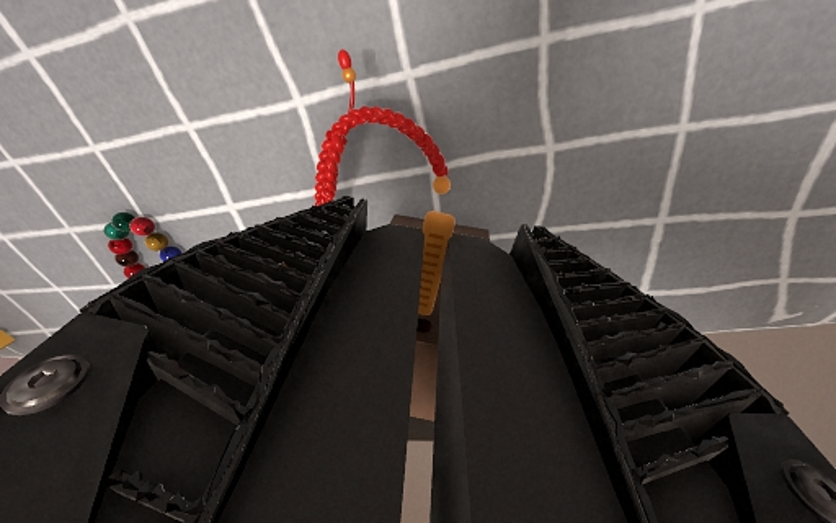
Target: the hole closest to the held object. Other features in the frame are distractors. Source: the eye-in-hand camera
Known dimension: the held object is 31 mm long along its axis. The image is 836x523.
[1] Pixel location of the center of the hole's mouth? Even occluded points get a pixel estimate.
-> (416, 324)
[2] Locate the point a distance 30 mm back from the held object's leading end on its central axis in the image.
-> (441, 215)
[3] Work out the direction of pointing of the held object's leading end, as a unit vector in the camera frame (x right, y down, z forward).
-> [-0.17, 0.83, 0.53]
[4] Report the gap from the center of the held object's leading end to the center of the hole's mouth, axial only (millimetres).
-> 2.7 mm
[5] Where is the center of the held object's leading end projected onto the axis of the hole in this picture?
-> (417, 317)
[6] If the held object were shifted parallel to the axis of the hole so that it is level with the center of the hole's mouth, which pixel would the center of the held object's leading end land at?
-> (418, 318)
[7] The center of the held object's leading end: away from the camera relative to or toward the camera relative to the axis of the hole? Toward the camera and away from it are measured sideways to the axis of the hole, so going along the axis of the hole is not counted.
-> away
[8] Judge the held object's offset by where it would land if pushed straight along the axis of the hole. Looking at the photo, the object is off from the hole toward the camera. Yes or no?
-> No
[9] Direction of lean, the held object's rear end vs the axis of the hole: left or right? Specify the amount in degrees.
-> right, 4°
